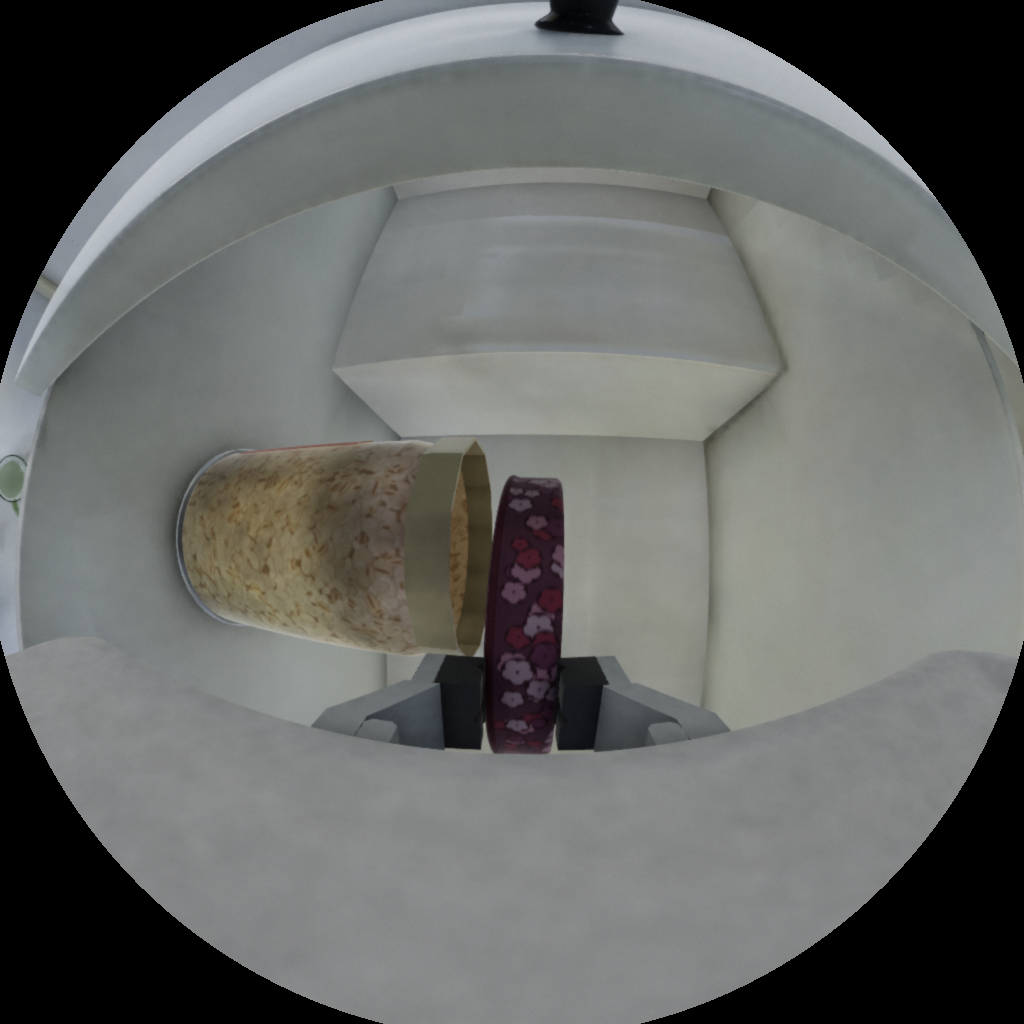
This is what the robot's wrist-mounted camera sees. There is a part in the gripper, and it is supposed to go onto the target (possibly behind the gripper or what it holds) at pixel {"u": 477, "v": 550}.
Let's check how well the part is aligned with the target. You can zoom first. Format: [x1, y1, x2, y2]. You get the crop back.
[100, 310, 730, 940]
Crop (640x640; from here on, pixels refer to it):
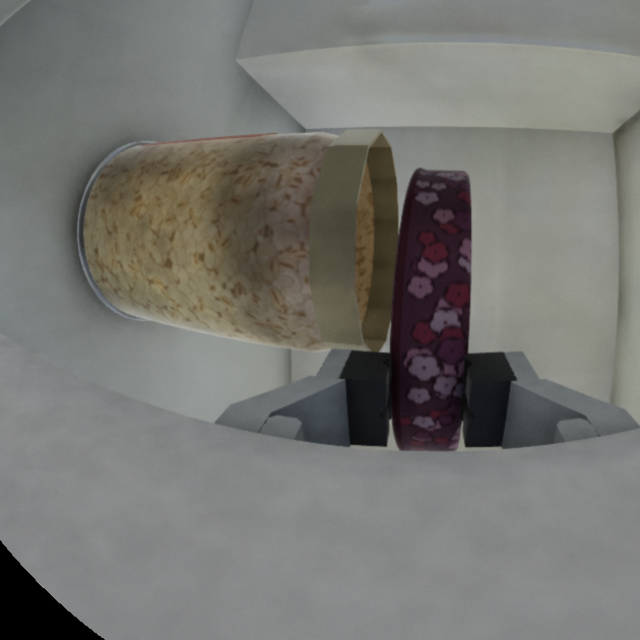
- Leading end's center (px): (413, 310)
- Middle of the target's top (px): (383, 244)
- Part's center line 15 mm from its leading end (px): (454, 312)
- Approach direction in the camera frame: [-1.00, -0.02, 0.09]
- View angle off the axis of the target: 79°
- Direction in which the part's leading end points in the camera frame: [-0.99, -0.03, 0.10]
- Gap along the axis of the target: 15.1 mm
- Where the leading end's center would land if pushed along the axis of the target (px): (372, 307)

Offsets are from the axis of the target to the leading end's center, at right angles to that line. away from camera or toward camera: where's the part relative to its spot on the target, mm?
toward camera, 15.8 mm

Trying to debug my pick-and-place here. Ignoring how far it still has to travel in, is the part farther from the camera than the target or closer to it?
Closer

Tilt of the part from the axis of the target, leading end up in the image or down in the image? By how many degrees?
0°
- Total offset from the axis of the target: 29.9 mm
